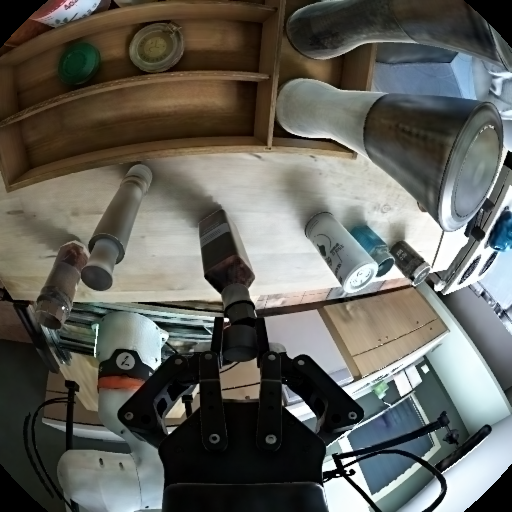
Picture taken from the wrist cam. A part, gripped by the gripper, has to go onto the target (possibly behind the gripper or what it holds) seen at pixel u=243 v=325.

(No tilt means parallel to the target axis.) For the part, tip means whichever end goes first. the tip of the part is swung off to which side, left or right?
right
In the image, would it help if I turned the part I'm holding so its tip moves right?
No
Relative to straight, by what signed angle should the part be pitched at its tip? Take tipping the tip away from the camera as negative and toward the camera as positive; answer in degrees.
+3°
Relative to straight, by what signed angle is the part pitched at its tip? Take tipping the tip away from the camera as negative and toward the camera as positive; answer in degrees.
-3°
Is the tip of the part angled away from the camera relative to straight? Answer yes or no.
yes
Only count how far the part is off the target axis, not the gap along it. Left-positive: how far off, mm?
4.9 mm
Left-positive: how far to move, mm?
-4.9 mm
